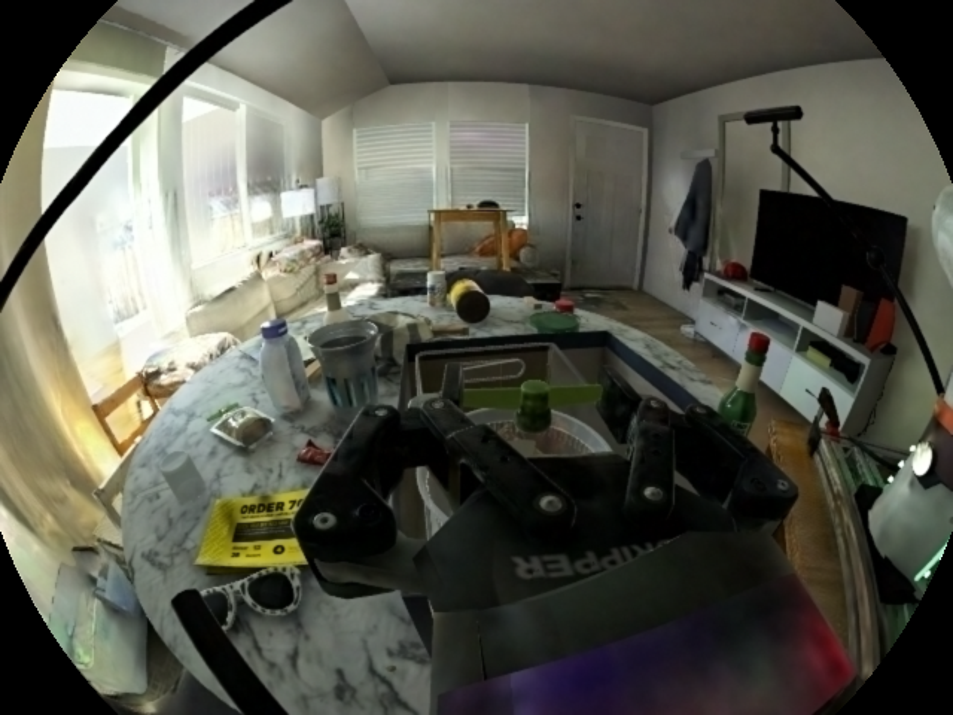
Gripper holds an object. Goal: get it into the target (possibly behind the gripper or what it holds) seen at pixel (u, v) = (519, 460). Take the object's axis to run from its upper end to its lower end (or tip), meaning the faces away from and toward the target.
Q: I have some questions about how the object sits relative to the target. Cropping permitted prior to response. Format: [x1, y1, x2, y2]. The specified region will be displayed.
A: [280, 285, 710, 715]
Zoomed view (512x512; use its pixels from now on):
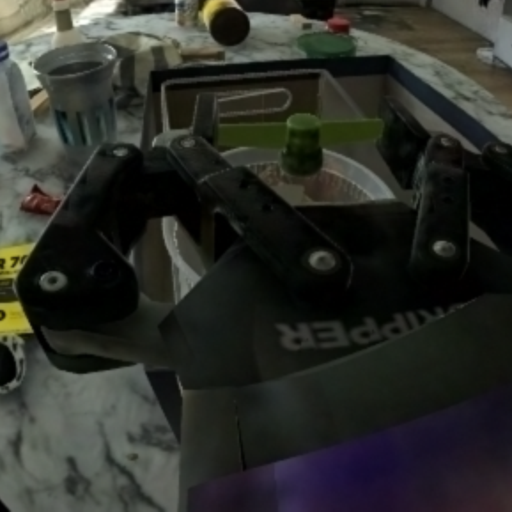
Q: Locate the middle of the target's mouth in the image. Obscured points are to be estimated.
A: (285, 209)
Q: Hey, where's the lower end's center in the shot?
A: (299, 167)
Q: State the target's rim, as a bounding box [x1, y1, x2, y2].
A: [169, 145, 398, 305]
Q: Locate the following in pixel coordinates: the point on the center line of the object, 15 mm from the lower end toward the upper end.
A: (302, 135)
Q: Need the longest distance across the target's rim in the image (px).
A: 229
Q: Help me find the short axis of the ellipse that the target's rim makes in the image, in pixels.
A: 158
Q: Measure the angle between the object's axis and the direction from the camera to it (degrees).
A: 53.0
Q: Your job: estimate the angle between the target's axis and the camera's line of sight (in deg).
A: 47.6
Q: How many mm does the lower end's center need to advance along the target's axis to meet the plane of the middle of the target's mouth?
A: 34.6 mm
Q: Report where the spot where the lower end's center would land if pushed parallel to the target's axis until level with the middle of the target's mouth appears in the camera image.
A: (293, 227)
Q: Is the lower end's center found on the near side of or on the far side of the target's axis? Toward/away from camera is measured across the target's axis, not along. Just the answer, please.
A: near side
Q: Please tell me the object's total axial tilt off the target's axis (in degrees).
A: 0.6
